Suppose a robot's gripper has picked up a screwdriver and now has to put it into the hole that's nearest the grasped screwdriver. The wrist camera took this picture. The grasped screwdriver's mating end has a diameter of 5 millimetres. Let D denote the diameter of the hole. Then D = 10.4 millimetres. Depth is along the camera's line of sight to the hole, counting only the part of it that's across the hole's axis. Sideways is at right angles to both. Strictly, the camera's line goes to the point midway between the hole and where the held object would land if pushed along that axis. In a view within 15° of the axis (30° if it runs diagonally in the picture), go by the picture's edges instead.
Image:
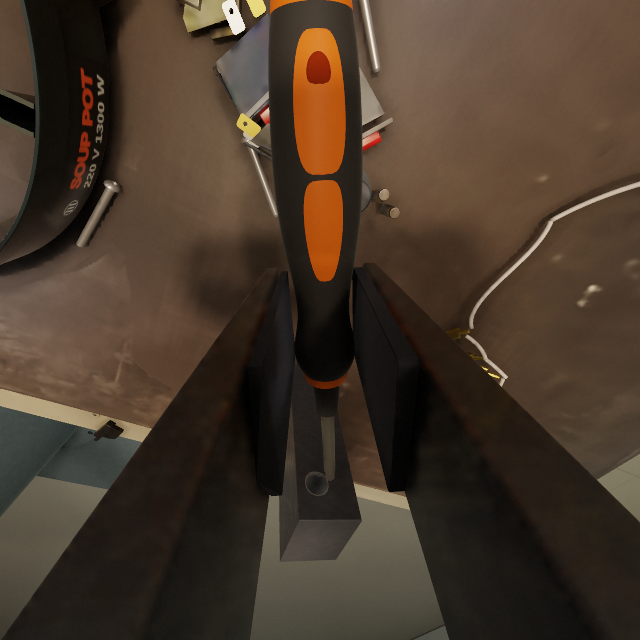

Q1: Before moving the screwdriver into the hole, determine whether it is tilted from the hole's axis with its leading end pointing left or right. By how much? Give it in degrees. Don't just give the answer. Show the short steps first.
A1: Leading end at [330, 480]
50 mm back along its center line: [326, 402]
If it were straight, that would be at [368, 403]
The difference has a component of 37.3 px left
At about 2.78 px/mm, that's 37.3 / 2.78 = 13.4 mm
Its tail end leans asin(13.4 / 50) = 16° that way, so its leading end points right
=> Right, 16°

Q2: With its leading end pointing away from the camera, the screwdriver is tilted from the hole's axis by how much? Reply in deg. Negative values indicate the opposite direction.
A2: +9
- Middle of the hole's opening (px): [316, 483]
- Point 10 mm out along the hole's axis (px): [322, 470]
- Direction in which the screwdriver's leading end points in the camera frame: [0.04, 0.85, 0.52]
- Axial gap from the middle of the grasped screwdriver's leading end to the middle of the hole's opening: 4.1 mm
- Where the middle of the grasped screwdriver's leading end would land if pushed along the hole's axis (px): [327, 485]
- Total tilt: 18°
